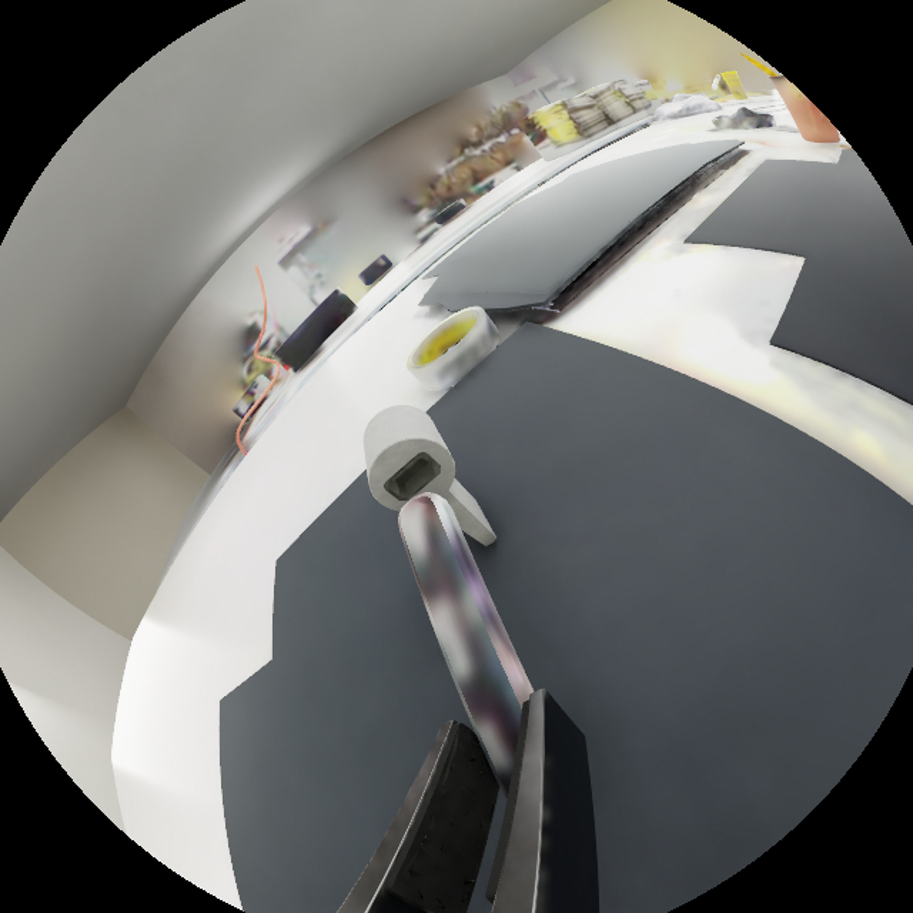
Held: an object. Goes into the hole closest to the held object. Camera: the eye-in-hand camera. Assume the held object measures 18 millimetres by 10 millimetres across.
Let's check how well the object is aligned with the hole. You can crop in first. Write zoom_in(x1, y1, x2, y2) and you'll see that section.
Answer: zoom_in(270, 310, 620, 660)
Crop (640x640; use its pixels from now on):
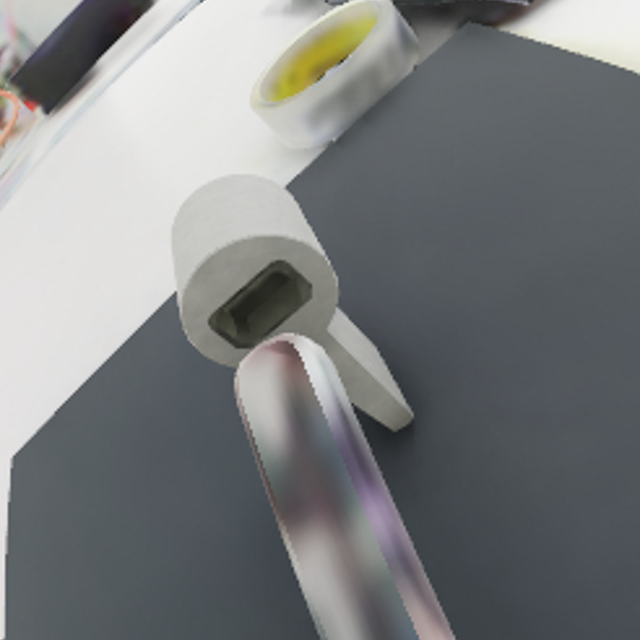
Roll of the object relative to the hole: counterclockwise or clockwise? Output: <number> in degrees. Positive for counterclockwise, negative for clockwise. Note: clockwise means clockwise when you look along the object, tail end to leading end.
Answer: 0
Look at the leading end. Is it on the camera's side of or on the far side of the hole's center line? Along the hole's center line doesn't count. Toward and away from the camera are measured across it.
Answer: Camera's side
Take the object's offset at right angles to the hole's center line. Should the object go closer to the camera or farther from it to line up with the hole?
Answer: Farther
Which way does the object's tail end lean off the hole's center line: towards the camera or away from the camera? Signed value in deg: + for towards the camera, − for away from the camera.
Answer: -18
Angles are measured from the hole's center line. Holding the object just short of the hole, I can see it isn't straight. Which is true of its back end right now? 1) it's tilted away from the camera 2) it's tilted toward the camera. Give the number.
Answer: 1
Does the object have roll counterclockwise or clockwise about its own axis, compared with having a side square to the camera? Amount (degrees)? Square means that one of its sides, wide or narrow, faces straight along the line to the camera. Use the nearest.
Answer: Counterclockwise, 26 degrees
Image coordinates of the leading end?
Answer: [272, 349]
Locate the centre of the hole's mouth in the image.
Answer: [261, 307]
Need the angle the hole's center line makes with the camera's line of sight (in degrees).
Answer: 36 degrees
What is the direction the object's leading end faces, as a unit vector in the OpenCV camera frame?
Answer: [-0.35, -0.72, 0.59]
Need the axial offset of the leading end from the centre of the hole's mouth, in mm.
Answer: 24 mm
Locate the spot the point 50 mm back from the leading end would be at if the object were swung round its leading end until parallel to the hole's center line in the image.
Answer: [352, 570]
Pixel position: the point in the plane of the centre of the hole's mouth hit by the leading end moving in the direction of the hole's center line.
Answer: [250, 282]
